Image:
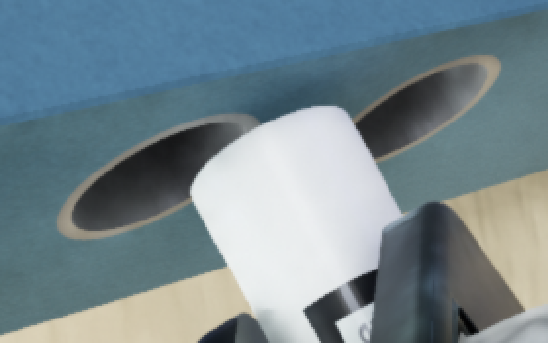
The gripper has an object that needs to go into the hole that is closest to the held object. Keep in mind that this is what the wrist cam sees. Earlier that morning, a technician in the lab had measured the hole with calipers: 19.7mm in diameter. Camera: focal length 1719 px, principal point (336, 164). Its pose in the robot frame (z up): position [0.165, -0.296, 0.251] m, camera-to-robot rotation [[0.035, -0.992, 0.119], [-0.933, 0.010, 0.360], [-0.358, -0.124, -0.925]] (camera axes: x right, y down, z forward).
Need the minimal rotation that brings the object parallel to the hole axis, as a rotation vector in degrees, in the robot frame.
[0, 0, 1]
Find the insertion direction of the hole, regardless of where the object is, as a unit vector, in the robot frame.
[0.84, 0.54, 0.00]
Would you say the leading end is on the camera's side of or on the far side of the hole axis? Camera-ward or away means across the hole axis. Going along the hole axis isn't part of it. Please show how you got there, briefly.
Leading end at (268, 153), hole at (161, 178)
Gap along the axis ≈ 2.3 mm
Pushed straight in, it lands at (258, 134)
Its miss has a component of 8.5 px away from the camera
Scale that way ≈ 3.28 px/mm
Offset = 8.5 / 3.28 = 2.6 mm
Answer: far side
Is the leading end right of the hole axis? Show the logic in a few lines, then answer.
Leading end at (268, 153), hole at (161, 178)
Gap along the axis ≈ 2.3 mm
Pushed straight in, it lands at (258, 134)
Its miss has a component of 106.2 px right
Scale that way ≈ 9.85 px/mm
Offset = 106.2 / 9.85 = 10.8 mm
Answer: yes
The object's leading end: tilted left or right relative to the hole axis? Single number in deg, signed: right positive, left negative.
+1
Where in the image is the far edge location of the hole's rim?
(178, 204)
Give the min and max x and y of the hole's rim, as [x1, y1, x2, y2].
[71, 122, 247, 231]
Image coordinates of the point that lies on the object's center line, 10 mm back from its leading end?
(313, 236)
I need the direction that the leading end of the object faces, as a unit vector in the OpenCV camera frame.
[-0.46, -0.84, 0.30]
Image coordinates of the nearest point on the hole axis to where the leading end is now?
(171, 197)
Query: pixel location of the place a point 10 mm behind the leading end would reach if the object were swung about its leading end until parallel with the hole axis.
(314, 235)
